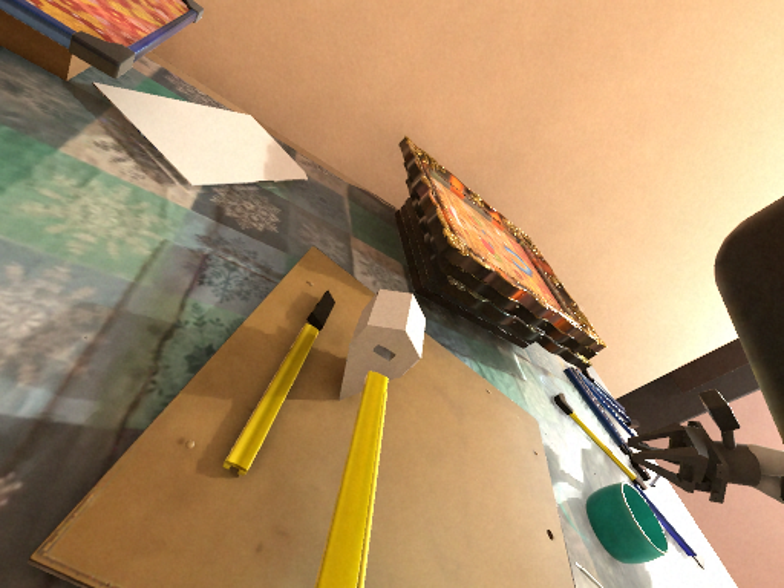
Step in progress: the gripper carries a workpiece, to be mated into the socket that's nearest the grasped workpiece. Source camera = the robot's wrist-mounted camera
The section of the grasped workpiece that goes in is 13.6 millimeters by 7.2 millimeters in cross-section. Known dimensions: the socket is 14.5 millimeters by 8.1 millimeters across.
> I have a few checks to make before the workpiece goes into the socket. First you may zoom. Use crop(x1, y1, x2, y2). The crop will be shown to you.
crop(310, 300, 470, 460)
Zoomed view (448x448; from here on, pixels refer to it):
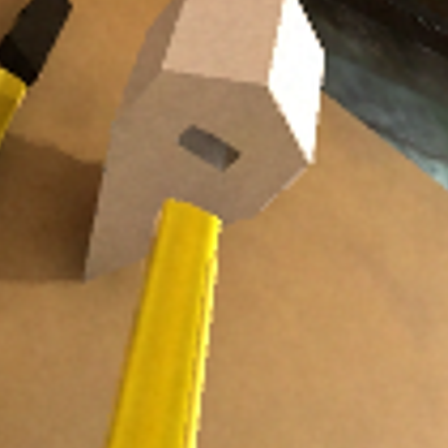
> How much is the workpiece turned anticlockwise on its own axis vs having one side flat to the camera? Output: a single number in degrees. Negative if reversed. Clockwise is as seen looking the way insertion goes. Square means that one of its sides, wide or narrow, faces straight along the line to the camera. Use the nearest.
-12
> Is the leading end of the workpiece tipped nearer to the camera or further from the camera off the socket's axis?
further
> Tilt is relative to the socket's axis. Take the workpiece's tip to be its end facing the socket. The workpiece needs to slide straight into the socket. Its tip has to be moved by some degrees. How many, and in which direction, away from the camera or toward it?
8 degrees, toward the camera.
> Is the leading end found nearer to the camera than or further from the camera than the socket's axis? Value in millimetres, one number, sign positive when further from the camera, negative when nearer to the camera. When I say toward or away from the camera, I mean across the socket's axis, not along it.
1
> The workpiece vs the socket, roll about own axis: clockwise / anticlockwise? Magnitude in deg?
anticlockwise, 13 degrees
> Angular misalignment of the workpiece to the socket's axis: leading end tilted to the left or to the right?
left
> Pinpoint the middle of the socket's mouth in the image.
[208, 147]
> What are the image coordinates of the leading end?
[188, 217]
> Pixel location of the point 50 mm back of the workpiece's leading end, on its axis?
[154, 398]
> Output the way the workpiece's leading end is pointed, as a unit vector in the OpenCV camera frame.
[0.08, -0.40, 0.91]
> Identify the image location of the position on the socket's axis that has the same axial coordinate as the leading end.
[191, 215]
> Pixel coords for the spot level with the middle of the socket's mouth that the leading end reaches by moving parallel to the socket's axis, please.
[206, 149]
